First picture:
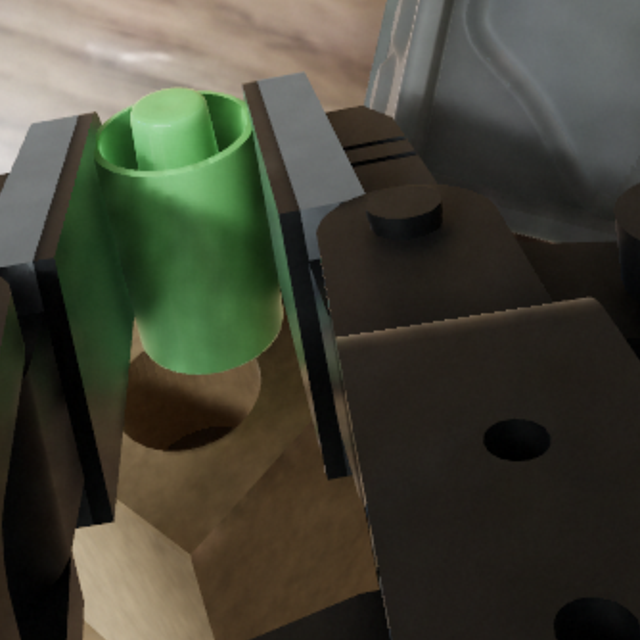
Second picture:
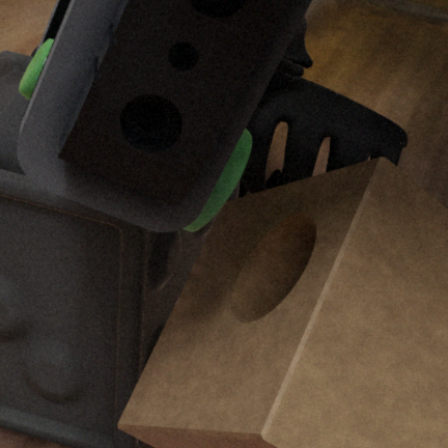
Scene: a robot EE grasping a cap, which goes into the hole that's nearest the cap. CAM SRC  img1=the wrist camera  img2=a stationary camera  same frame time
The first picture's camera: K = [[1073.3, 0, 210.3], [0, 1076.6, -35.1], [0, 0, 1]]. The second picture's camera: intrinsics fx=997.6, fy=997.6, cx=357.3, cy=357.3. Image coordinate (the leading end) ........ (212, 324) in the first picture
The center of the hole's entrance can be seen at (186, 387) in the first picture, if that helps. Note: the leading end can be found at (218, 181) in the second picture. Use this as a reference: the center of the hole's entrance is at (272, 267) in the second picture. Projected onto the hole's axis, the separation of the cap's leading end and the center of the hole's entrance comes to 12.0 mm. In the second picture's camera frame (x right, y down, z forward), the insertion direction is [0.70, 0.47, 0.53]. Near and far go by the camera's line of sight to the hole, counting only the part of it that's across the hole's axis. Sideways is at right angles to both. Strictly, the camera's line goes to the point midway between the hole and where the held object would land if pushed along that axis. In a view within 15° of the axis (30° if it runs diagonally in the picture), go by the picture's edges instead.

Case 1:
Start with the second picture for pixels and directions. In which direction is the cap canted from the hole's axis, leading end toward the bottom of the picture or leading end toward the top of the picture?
Up
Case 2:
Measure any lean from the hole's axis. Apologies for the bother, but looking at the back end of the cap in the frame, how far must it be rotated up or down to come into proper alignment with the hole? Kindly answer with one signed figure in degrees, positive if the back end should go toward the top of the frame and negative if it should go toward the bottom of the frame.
+3.5°
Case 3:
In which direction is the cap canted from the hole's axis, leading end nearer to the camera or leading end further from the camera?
Nearer
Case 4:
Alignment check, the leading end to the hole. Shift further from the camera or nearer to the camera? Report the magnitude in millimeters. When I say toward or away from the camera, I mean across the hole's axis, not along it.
3.5 mm nearer
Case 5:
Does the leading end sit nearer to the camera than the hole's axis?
No
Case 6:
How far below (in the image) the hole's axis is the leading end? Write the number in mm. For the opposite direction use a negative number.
-5.2
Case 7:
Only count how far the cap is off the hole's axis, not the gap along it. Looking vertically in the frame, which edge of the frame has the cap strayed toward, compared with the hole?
The top edge
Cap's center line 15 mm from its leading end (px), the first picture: (188, 206)
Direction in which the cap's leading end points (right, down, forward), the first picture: [0.17, 0.92, 0.34]
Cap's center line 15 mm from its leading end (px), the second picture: (120, 119)
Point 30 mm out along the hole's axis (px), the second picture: (86, 138)
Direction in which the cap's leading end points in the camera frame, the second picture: [0.76, 0.44, 0.48]
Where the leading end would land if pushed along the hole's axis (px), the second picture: (285, 230)
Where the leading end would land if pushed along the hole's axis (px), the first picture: (232, 404)
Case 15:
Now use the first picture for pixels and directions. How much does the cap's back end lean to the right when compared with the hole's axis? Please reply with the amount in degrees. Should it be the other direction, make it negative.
2.1
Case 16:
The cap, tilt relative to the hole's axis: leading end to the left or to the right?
Left
